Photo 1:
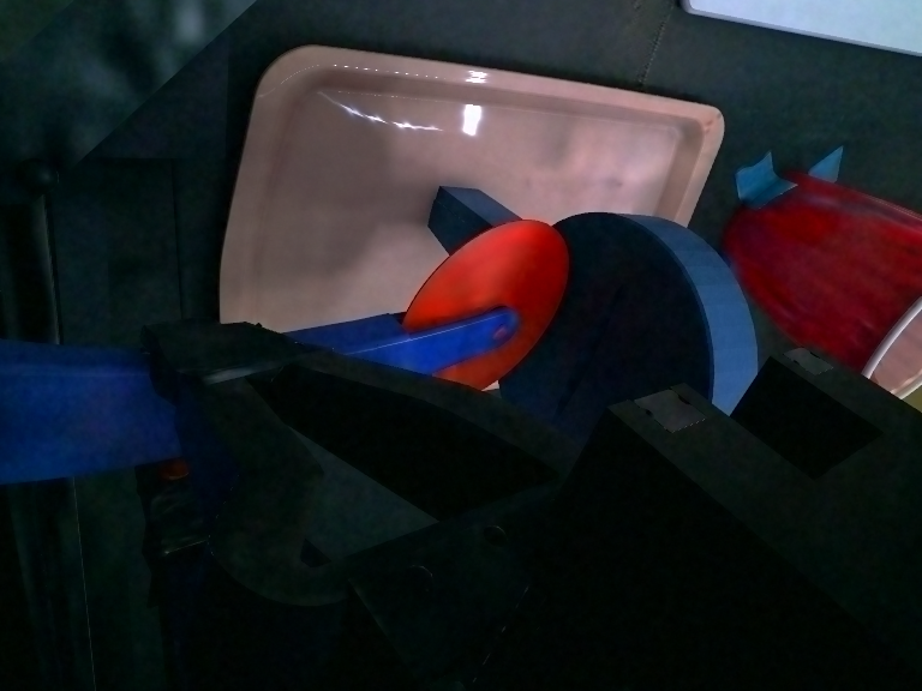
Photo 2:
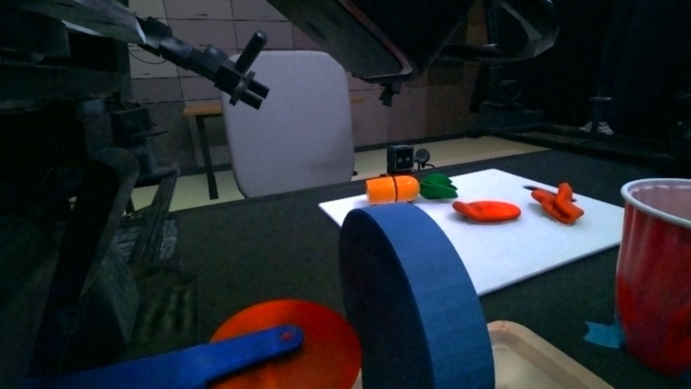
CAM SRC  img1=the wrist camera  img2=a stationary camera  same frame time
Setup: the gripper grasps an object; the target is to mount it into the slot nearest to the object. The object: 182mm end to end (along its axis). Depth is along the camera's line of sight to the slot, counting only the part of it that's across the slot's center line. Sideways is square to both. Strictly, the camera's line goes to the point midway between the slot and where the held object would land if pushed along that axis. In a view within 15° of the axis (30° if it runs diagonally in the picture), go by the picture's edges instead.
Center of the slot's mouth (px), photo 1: [584, 360]
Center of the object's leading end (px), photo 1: [557, 306]
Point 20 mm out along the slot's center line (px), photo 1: [533, 366]
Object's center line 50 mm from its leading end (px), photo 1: [427, 326]
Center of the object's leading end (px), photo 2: [356, 335]
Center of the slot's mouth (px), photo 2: [371, 319]
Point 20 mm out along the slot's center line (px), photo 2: [321, 333]
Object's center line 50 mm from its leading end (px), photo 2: [232, 358]
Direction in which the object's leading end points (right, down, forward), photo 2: [0.94, -0.03, 0.33]
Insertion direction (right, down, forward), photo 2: [0.95, -0.14, 0.28]
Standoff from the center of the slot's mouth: 3.2 mm
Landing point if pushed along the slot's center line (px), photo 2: [363, 334]
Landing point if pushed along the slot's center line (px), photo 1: [565, 306]

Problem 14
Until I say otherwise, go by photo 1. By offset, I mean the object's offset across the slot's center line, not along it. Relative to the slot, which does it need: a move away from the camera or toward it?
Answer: toward

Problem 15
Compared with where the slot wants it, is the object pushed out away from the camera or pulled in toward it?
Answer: Pushed out

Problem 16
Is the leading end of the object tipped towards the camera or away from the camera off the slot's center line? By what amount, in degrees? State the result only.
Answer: Away, 6 degrees

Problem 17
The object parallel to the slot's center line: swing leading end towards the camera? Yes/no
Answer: Yes

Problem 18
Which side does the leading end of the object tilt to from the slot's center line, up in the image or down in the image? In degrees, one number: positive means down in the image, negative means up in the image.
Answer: -5

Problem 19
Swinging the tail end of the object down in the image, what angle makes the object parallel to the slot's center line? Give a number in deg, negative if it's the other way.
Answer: -5

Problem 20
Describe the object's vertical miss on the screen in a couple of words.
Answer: Too far up

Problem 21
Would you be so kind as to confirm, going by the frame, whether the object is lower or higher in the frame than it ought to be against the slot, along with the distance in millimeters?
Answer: Higher, 16.8 mm
